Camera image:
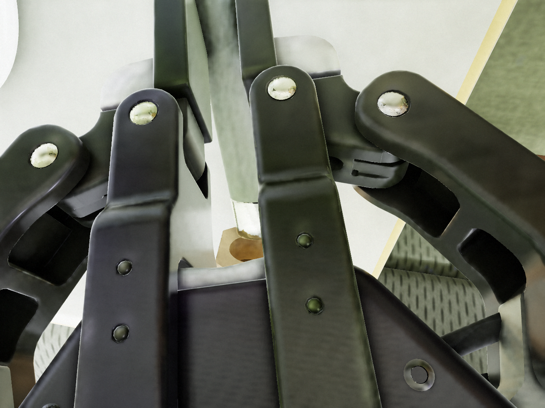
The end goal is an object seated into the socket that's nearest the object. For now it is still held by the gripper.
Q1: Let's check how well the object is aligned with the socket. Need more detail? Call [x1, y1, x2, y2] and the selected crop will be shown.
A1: [150, 90, 370, 310]
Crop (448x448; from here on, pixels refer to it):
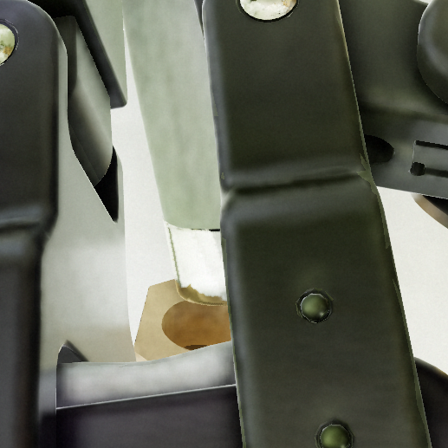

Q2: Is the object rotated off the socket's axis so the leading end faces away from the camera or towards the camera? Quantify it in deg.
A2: 14° towards

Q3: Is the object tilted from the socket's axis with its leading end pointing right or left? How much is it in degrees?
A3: 10° right

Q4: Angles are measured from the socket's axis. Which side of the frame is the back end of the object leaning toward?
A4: Left

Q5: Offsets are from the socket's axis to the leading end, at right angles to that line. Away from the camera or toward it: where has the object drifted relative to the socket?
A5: Away from it

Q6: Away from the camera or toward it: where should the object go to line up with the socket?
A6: Toward it
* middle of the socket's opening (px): (210, 326)
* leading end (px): (223, 292)
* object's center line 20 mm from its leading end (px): (206, 196)
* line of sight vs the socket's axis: 35°
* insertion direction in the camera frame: [-0.05, 0.66, 0.75]
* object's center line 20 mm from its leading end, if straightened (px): (227, 215)
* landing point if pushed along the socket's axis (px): (222, 307)
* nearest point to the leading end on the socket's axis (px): (210, 311)
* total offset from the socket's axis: 5 mm
